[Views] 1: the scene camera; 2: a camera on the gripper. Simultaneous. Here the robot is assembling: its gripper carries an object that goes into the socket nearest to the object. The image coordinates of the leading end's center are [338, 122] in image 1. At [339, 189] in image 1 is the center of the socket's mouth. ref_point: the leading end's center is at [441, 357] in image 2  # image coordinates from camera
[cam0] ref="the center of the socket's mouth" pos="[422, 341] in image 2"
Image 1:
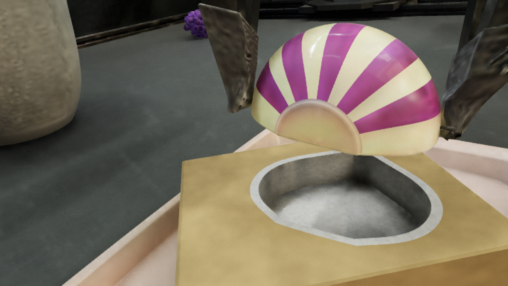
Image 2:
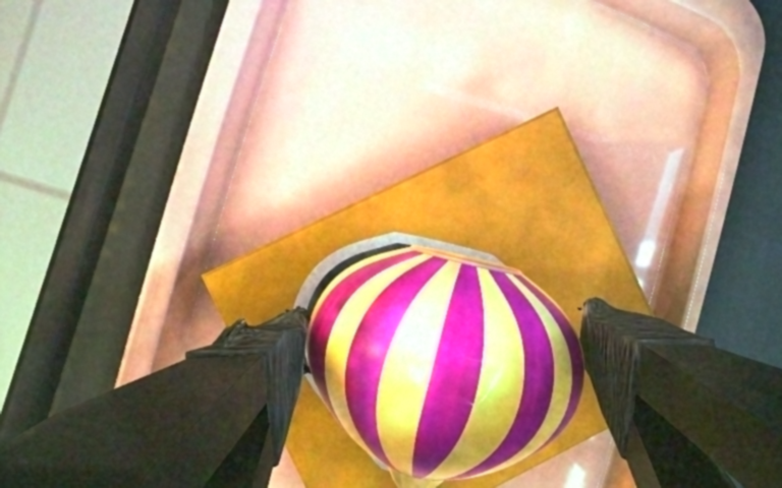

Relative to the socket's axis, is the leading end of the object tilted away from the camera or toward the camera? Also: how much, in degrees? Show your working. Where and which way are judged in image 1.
Leading end at [338, 122]
30 mm back along its center line: [352, 23]
If it were straight, that would be at [339, 24]
The difference has a component of 0.6 px away from the camera
At about 0.59 px/mm, that's 0.6 / 0.59 = 1.0 mm
Its rear end leans asin(1.0 / 30) = 2° that way, so its leading end points toward the camera
Final answer: toward, 2 degrees
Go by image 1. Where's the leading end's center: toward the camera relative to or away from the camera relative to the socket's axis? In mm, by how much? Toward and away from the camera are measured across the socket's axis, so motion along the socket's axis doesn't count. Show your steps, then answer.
Leading end at [338, 122], socket at [339, 189]
Gap along the axis ≈ 25.5 mm
Pushed straight in, it lands at [338, 189]
Its miss has a component of 0.5 px toward the camera
Scale that way ≈ 1.64 px/mm
Offset = 0.5 / 1.64 = 0.3 mm
Final answer: toward, 0.3 mm
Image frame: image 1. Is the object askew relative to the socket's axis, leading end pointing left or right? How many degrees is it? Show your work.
Leading end at [338, 122]
30 mm back along its center line: [352, 23]
If it were straight, that would be at [339, 24]
The difference has a component of 13.1 px right
At about 3.72 px/mm, that's 13.1 / 3.72 = 3.5 mm
Its rear end leans asin(3.5 / 30) = 7° that way, so its leading end points left
Final answer: left, 7 degrees
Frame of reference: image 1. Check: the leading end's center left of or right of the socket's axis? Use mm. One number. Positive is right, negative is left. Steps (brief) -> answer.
Leading end at [338, 122], socket at [339, 189]
Gap along the axis ≈ 25.5 mm
Pushed straight in, it lands at [338, 189]
Its miss has a component of 1.1 px left
Scale that way ≈ 2.95 px/mm
Offset = 1.1 / 2.95 = 0.4 mm
Final answer: -0.4
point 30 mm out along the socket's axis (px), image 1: [339, 109]
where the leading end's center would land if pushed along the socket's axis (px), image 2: [423, 340]
